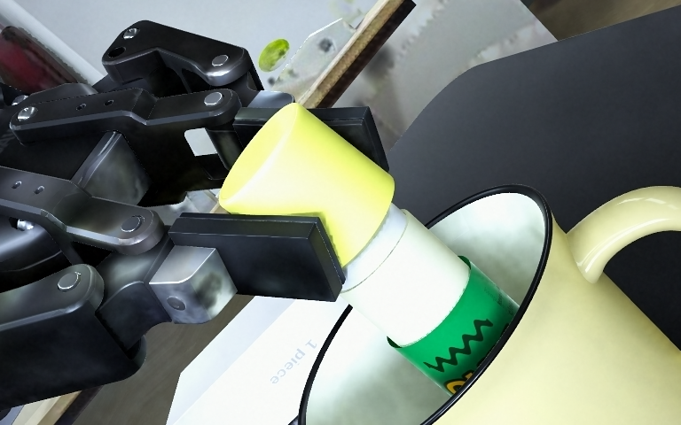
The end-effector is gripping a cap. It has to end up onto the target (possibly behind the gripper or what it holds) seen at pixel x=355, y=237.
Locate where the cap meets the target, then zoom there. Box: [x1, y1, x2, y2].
[160, 70, 440, 350]
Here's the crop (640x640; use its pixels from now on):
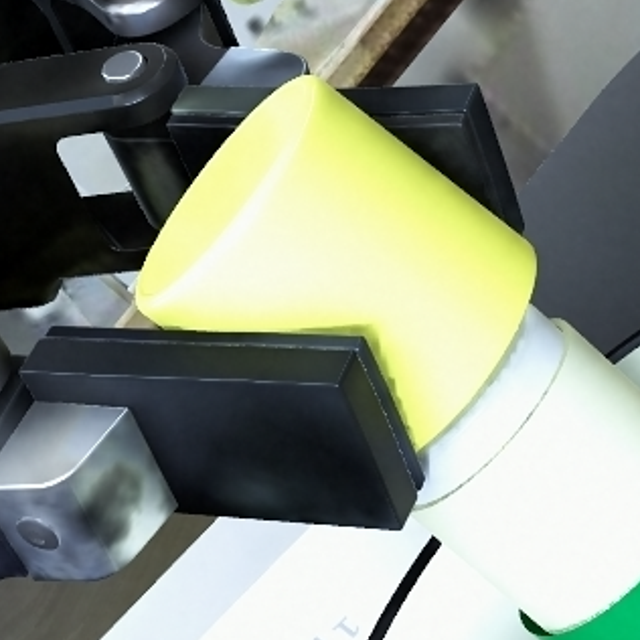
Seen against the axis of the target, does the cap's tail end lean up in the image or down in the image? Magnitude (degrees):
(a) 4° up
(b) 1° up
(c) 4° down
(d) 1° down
c
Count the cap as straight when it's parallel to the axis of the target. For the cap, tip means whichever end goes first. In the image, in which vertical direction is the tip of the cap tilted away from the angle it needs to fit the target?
Up
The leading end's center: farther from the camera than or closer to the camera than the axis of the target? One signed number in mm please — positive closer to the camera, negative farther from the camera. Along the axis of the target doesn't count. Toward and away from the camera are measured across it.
2
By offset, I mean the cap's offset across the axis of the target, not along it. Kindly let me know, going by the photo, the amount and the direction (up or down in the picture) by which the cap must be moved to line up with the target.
Down, 2 mm
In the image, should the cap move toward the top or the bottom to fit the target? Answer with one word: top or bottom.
bottom
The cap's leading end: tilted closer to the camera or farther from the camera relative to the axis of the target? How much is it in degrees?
farther, 5°
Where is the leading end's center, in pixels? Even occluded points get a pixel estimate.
(440, 353)
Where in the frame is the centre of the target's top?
(448, 384)
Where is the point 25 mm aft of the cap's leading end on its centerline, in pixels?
(257, 215)
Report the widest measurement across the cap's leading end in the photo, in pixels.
283 px
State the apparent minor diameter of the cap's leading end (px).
98 px
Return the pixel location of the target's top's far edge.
(425, 363)
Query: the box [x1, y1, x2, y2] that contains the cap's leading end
[350, 239, 537, 473]
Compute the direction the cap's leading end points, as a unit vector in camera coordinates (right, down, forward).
[0.75, 0.57, 0.32]
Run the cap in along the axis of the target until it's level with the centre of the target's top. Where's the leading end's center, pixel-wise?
(463, 373)
